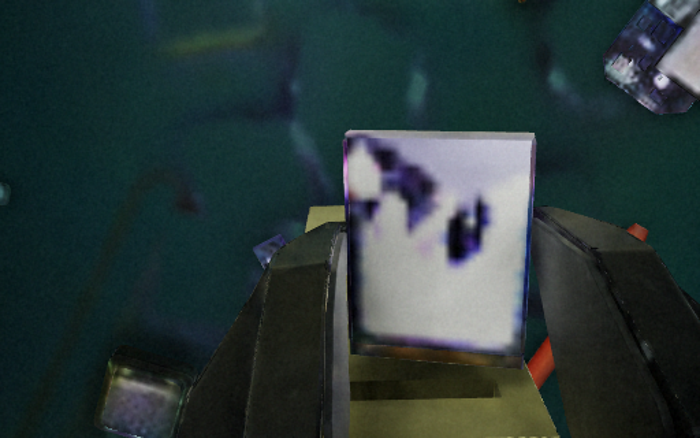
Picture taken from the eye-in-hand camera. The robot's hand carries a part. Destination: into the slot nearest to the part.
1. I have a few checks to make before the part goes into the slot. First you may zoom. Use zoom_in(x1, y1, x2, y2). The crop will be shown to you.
zoom_in(230, 48, 620, 438)
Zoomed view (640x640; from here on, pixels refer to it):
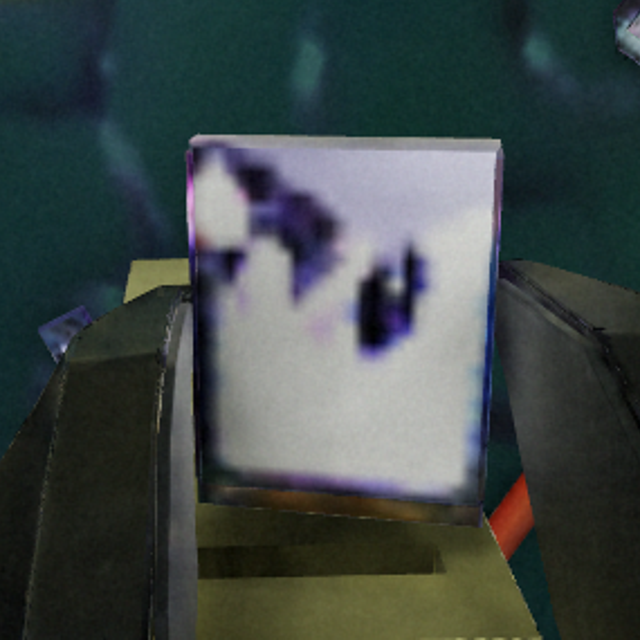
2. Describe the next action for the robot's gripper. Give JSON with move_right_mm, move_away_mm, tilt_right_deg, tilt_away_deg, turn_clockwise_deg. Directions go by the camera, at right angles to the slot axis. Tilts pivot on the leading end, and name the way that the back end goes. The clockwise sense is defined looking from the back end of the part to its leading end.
{"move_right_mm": -4.0, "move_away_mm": 0.7, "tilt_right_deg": 0, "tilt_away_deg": 0, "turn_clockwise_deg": -12}
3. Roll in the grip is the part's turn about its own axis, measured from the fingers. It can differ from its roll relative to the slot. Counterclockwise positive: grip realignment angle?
+11°
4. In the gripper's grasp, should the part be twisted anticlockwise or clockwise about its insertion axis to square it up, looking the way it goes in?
Anticlockwise
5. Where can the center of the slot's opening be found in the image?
(296, 560)
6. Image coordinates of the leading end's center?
(337, 506)
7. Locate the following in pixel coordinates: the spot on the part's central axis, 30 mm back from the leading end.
(341, 207)
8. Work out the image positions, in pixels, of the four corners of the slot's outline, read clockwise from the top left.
(153, 548), (435, 541), (447, 573), (150, 580)
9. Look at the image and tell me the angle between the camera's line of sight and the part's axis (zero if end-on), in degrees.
61°
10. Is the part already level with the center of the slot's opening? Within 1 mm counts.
no
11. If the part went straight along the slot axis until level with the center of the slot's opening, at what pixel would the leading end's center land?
(337, 565)
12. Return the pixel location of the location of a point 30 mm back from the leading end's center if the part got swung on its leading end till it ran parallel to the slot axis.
(341, 208)
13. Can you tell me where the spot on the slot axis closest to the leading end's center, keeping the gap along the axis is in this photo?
(296, 502)
